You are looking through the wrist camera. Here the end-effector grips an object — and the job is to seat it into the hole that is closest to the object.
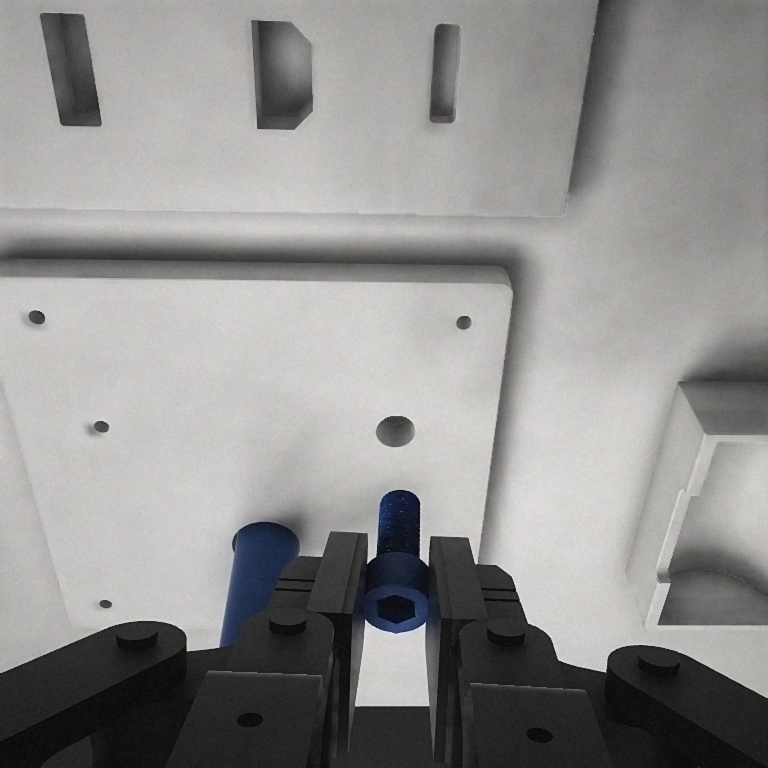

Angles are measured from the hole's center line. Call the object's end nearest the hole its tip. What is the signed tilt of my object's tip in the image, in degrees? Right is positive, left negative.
4°
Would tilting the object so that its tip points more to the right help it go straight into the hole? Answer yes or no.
no
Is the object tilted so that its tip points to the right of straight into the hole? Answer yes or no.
yes
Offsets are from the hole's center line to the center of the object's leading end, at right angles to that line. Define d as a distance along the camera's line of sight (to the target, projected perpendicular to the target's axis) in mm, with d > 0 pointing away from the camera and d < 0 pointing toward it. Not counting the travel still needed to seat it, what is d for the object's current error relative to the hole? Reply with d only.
-2.5
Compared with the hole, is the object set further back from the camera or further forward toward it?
Further forward
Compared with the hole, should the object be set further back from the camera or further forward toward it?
Further back
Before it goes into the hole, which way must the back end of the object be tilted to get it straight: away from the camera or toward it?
The back end must be tilted 2° away from the camera.
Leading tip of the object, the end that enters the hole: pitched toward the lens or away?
Away
